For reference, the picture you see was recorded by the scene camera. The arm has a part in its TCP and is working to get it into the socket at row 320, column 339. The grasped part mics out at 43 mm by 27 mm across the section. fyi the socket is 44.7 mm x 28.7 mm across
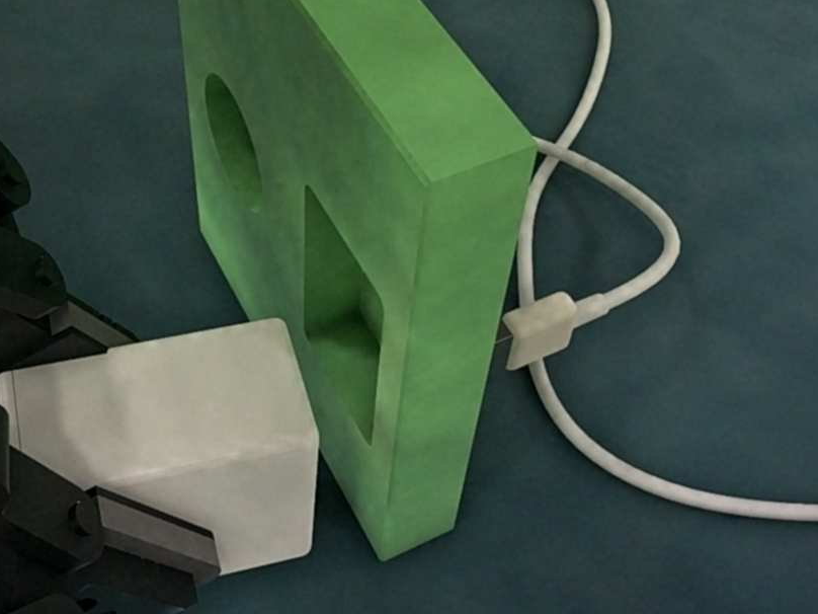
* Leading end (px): [299, 438]
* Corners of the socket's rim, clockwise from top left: [304, 178], [384, 303], [371, 450], [303, 333]
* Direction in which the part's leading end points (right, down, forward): [0.96, -0.16, 0.23]
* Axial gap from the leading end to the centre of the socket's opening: 10.2 mm
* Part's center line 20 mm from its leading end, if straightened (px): [197, 481]
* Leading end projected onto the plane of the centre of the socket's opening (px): [348, 417]
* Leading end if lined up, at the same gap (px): [286, 341]
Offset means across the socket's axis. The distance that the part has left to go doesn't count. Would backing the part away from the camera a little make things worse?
Yes
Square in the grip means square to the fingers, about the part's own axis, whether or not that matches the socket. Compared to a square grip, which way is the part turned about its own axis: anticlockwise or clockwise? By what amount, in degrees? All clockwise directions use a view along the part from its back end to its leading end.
5.0° anticlockwise
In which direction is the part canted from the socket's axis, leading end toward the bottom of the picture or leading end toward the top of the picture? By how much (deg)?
10.6° down
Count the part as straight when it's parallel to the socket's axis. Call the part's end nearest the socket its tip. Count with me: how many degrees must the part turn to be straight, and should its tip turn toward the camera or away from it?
4.1 degrees, away from the camera.
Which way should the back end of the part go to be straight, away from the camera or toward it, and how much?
Toward the camera, 4.1 degrees.
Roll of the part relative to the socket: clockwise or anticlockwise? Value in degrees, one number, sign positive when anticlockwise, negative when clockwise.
+0.9
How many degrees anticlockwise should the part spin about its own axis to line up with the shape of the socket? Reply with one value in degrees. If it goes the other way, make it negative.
-0.9
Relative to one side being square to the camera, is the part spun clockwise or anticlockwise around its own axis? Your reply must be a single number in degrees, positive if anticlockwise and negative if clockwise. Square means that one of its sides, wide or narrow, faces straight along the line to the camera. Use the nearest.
+30.5
